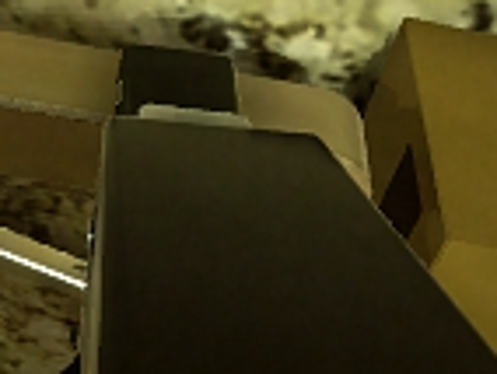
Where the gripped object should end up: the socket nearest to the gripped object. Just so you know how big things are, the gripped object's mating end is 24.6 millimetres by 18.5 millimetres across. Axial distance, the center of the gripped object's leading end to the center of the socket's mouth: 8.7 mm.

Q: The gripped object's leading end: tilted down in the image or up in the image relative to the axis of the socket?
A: Up

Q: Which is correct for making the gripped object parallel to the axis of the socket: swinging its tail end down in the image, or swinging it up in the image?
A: Up

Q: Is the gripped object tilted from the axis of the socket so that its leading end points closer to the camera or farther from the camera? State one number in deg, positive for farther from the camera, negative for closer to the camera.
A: 2

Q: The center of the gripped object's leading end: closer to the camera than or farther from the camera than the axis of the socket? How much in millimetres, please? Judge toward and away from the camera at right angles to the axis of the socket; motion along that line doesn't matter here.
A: Can't tell exactly from this view: probably between 6.0 mm closer and 5.0 mm farther. A closer look or another angle would help.

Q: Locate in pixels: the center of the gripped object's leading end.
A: (363, 170)

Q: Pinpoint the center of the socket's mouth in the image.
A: (394, 216)

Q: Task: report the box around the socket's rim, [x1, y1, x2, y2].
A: [372, 139, 422, 293]

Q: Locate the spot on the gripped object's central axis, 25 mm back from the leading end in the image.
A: (243, 149)

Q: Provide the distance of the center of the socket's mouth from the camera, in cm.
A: 15.9 cm

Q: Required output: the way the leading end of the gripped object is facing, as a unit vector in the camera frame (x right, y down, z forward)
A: [0.98, 0.18, 0.04]

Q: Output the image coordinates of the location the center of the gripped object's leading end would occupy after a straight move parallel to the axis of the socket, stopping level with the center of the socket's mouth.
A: (405, 179)

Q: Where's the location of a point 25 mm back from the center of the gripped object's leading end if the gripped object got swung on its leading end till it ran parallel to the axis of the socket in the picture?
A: (243, 144)
